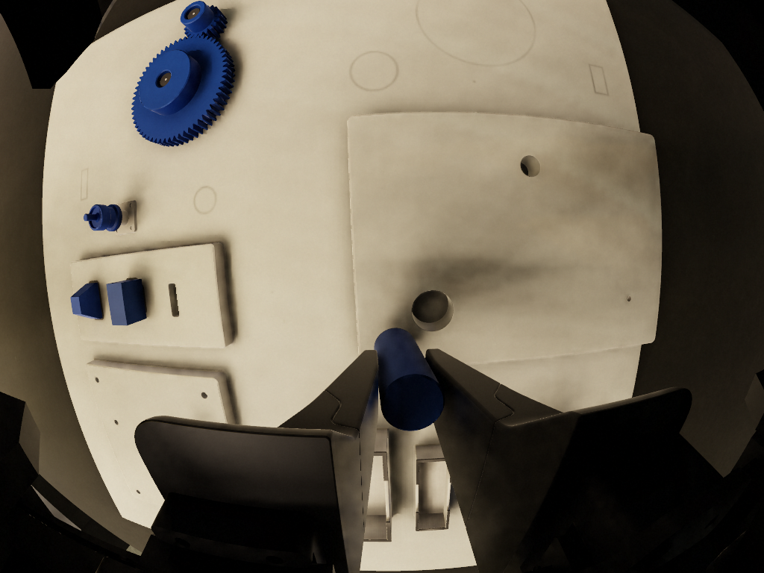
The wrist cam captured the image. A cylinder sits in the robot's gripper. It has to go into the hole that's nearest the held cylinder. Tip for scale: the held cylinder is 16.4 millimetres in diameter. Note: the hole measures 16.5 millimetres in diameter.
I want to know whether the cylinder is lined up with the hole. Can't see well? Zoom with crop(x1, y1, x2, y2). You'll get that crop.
crop(330, 250, 510, 430)
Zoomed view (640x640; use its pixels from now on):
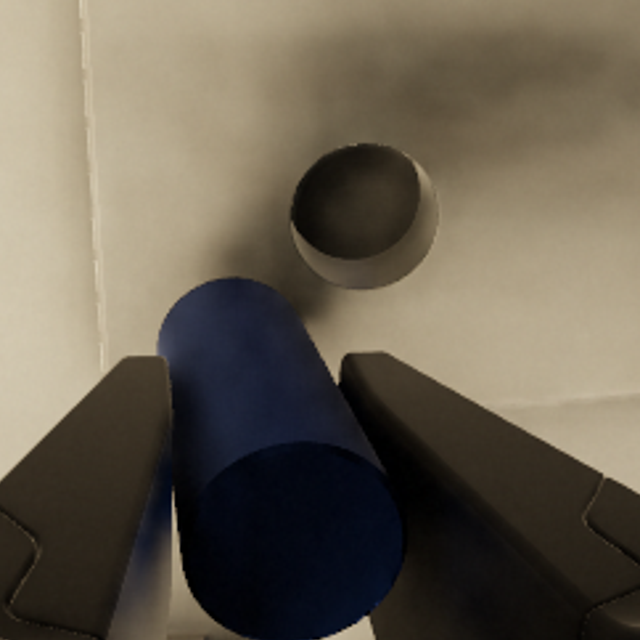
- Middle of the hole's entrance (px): (365, 217)
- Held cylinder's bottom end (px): (231, 348)
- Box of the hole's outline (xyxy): [291, 144, 437, 288]
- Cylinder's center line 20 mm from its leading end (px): (251, 411)
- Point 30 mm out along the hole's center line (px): (400, 289)
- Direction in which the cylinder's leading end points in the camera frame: [-0.06, -0.12, 0.99]
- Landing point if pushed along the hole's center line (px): (231, 328)
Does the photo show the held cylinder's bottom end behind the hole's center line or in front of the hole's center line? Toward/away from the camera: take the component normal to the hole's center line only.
Behind
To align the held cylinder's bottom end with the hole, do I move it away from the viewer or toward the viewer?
Toward
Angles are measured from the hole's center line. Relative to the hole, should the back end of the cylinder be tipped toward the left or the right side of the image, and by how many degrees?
Toward the left side, 6 degrees
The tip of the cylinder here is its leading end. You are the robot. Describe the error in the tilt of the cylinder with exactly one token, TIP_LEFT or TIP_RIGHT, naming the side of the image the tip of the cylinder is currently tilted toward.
TIP_LEFT
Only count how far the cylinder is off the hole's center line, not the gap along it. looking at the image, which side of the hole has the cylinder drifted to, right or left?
left
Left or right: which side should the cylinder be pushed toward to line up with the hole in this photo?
right
